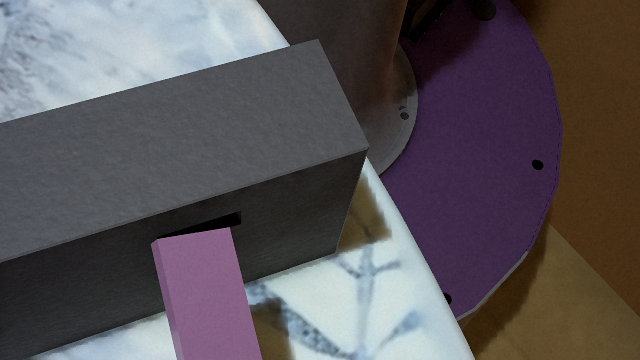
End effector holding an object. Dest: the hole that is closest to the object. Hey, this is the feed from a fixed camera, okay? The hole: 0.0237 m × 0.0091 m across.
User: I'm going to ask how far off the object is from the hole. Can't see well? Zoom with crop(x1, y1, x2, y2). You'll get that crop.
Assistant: crop(90, 70, 380, 360)
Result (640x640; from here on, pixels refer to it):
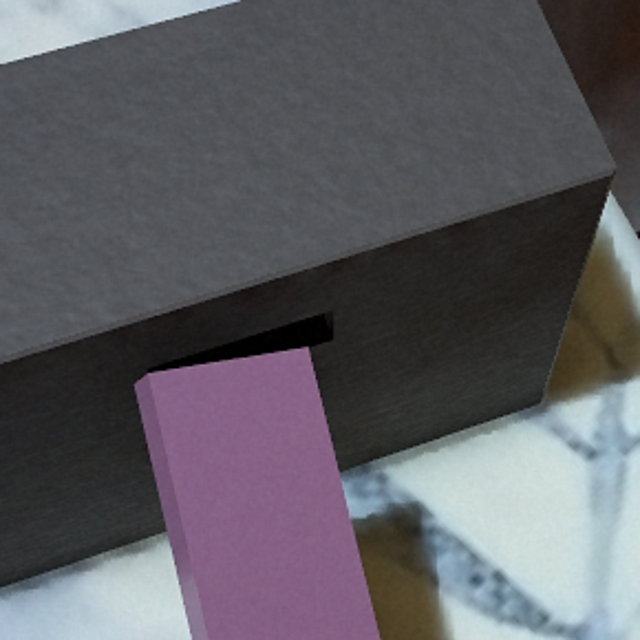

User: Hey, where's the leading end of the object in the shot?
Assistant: (222, 365)

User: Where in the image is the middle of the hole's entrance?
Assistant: (243, 353)

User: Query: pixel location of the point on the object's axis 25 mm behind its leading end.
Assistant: (273, 580)

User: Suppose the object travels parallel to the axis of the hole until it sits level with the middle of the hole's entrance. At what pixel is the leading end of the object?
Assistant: (204, 315)

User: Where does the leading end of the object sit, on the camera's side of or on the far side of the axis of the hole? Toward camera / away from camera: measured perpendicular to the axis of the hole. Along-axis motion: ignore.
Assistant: camera's side

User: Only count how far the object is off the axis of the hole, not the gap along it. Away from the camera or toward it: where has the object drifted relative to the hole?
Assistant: Toward it

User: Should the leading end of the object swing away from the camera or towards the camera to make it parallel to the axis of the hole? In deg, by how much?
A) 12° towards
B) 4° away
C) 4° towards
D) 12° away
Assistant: D

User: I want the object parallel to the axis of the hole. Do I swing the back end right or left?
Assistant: right

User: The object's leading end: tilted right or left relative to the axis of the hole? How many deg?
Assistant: right, 6°

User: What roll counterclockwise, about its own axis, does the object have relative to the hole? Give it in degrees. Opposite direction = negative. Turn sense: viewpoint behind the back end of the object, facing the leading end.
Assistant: -19
